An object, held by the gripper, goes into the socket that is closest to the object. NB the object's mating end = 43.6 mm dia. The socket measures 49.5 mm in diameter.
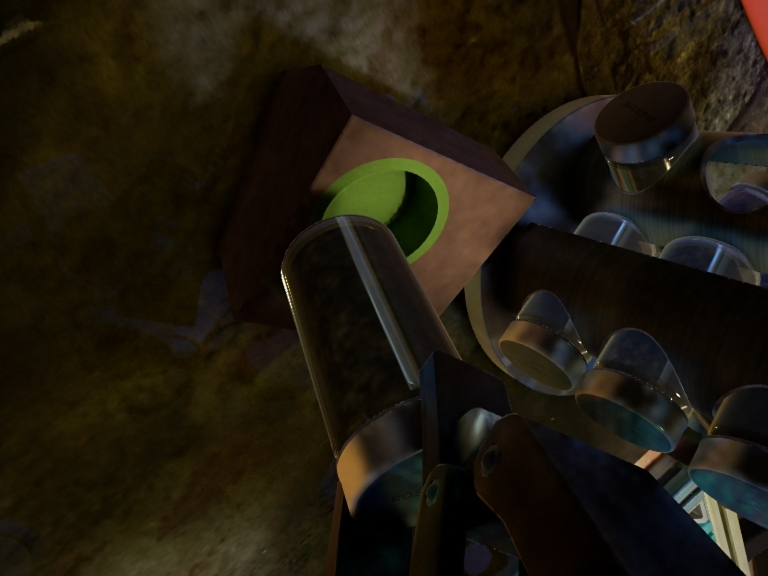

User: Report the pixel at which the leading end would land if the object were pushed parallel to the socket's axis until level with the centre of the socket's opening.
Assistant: [326, 230]
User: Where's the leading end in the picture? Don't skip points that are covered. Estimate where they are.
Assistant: [339, 259]
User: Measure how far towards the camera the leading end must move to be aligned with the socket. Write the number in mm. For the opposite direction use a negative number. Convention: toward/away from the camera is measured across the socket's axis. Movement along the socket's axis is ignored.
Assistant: -9.3
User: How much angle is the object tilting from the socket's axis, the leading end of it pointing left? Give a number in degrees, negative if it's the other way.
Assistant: 0
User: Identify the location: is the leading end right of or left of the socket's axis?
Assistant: left
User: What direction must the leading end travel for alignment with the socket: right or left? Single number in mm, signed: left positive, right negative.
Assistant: -20.2
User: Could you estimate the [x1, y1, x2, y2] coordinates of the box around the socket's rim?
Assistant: [320, 169, 437, 270]
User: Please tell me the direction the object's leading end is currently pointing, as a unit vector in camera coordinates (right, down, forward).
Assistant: [-0.32, -0.67, 0.67]
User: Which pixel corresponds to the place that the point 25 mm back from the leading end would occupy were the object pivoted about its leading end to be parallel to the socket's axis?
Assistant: [359, 307]
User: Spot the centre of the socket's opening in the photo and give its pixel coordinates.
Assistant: [380, 223]
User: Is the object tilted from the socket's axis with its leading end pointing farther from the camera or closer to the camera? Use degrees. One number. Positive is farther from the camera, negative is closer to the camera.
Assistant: +1
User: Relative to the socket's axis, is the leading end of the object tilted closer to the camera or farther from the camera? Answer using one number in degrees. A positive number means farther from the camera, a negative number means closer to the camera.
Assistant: +1
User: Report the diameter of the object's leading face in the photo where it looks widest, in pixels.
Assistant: 116
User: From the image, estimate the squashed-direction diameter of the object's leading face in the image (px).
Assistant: 84
